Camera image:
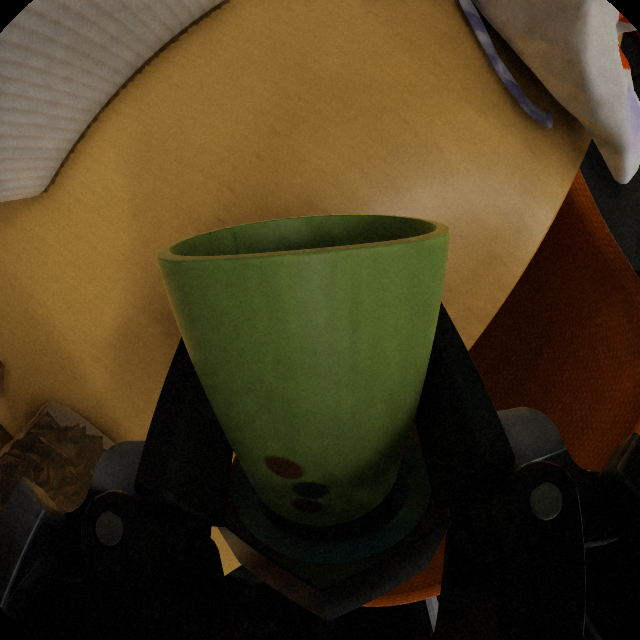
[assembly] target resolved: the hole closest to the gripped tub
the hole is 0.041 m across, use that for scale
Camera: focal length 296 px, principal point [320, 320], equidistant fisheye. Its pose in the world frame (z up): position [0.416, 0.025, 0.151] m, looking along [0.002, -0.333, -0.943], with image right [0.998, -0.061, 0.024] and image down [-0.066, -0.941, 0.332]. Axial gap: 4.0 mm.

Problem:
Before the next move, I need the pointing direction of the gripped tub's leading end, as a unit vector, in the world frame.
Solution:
[0.01, -1.00, -0.08]
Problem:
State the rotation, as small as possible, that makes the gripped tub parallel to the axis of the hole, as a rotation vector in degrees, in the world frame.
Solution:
[-5, 0, -1]
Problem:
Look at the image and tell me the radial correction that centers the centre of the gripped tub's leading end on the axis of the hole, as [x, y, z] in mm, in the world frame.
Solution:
[1.7, 0.0, 0.1]
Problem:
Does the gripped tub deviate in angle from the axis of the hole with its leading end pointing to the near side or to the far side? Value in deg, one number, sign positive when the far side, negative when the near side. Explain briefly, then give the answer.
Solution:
If it were straight, the gripped tub would be seen about 43° from end-on
It's seen about 38° from end-on
Its rear end leans 43 - 38 = 5° to the near side, so its leading end points to the far side
So: +5
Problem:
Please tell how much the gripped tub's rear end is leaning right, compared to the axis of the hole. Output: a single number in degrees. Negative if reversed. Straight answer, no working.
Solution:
-1
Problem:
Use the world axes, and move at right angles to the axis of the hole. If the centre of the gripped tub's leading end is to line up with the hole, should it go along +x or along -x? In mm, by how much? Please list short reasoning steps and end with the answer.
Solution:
Move right ≈ 1.7 mm, along [1.00, 0.00, -0.01]
Move to the far side ≈ -0.1 mm, along [-0.01, 0.00, -1.00]
x: 1.7 × 1.0 + -0.1 × -0.01 = 1.7 mm
So: 1.7 mm +x
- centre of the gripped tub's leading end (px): [323, 464]
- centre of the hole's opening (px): [331, 473]
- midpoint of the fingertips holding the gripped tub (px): [314, 339]
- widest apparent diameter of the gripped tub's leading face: 145 px
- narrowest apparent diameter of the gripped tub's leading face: 111 px
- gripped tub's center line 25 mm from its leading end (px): [316, 386]
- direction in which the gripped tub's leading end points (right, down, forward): [0.07, 0.91, 0.41]
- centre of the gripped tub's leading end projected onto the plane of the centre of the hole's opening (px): [324, 474]
